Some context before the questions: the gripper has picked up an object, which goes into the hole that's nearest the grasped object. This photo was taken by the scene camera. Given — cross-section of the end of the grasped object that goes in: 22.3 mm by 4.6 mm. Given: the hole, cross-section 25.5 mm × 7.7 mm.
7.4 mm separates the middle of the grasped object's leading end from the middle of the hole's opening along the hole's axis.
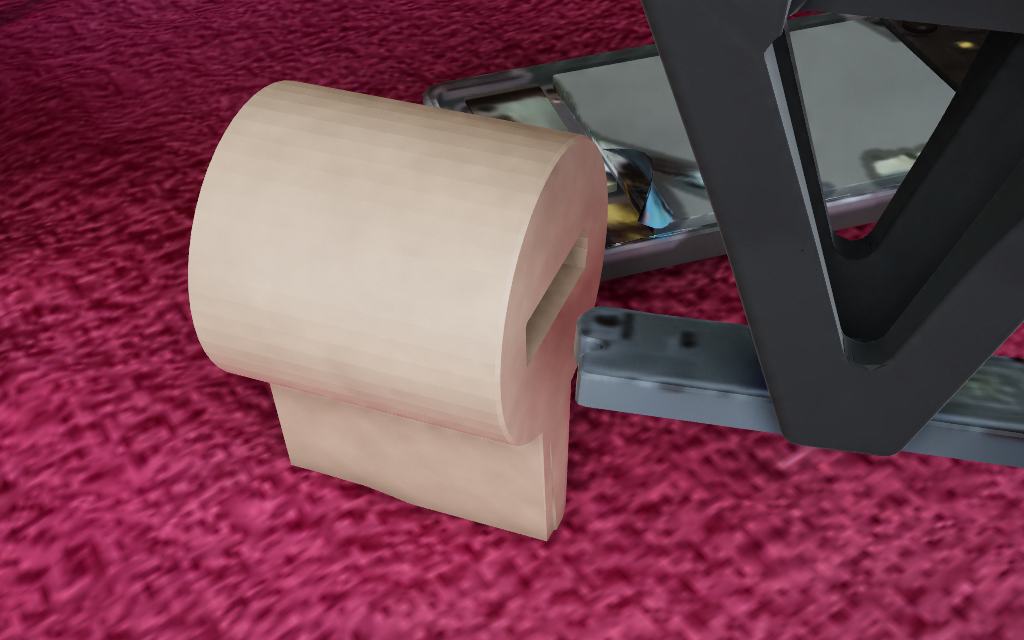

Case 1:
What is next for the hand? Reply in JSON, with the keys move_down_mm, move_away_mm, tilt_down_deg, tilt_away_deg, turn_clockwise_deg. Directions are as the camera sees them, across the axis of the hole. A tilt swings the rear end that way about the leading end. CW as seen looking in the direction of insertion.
{"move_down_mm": -7.4, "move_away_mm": 13.0, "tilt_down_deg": 6, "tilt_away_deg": -13, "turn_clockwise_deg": -14}
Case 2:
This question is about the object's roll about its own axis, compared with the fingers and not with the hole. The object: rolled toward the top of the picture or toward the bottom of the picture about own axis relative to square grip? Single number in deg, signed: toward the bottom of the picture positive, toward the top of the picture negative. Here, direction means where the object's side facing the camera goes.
-5.0
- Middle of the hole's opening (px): x=558, y=292
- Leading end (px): x=572, y=350
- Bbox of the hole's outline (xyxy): [525, 229, 587, 367]
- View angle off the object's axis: 88.0 degrees
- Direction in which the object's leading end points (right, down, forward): [-0.99, -0.13, 0.08]
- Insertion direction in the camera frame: [-0.93, -0.21, 0.30]
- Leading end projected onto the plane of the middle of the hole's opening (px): x=520, y=338
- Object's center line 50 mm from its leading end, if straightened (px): x=955, y=439
